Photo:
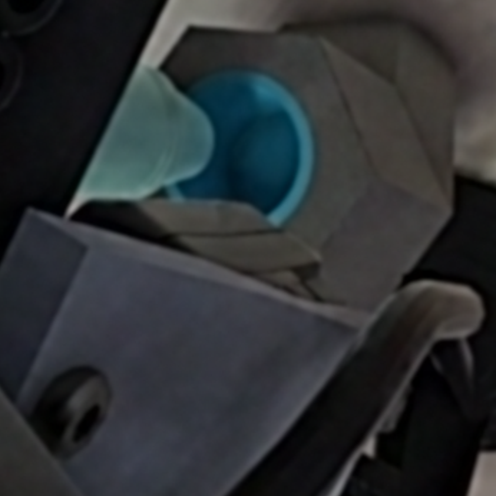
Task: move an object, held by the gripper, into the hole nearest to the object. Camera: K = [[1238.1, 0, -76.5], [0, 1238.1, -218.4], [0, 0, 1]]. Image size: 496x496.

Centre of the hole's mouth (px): [232, 152]
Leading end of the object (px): [182, 139]
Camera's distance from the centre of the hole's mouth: 30.1 cm
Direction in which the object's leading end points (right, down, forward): [0.62, 0.30, 0.73]
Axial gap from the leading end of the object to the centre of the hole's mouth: 1.1 mm
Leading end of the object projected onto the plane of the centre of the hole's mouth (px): [184, 140]
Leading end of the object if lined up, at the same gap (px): [230, 151]

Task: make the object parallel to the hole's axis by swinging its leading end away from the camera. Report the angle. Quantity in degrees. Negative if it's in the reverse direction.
-2

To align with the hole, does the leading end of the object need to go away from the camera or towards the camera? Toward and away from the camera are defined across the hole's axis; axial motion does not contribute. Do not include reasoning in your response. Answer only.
Towards

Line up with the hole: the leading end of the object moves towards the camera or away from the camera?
Towards

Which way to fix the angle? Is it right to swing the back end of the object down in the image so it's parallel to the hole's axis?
No

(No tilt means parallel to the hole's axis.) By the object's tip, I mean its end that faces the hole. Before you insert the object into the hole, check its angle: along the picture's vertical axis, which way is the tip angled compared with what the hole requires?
Up
